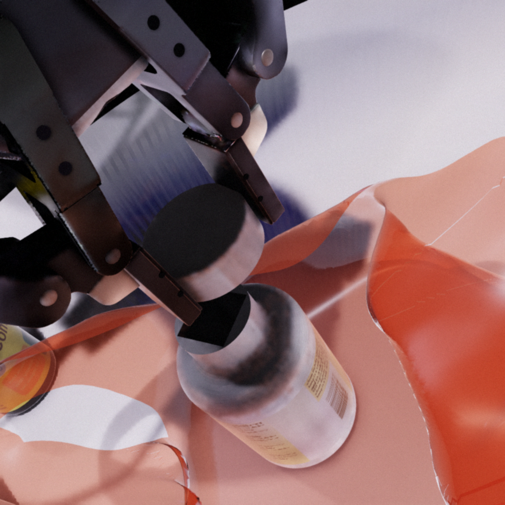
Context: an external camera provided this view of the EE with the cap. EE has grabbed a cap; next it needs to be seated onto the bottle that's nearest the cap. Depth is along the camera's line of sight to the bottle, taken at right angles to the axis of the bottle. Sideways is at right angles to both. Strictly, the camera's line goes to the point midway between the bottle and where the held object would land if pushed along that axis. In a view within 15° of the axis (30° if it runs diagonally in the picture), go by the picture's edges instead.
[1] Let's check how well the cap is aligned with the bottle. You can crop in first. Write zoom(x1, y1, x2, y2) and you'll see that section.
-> zoom(140, 200, 360, 420)
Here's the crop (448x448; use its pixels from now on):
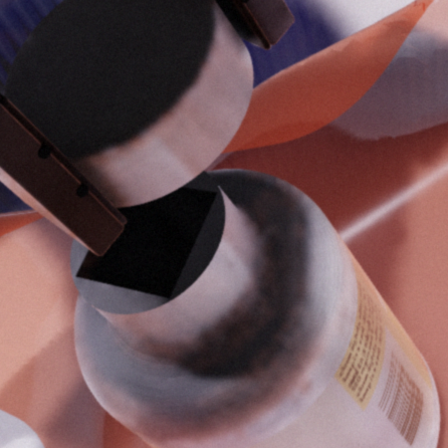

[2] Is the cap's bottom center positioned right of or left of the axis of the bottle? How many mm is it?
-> Right, 14.5 mm

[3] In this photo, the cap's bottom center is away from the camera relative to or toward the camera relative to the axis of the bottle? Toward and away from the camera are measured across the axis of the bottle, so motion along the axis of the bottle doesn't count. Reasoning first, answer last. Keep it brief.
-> Bottom at (147, 107), bottle at (146, 234)
Gap along the axis ≈ 18.0 mm
Pushed straight on, it lands at (193, 164)
Its miss has a component of 21.3 px away from the camera
Scale that way ≈ 4.08 px/mm
Offset = 21.3 / 4.08 = 5.2 mm
Answer: Away
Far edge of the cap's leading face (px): (98, 54)
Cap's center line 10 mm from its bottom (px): (118, 72)
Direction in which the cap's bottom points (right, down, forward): [0.42, 0.57, 0.71]
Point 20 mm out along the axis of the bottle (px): (89, 173)
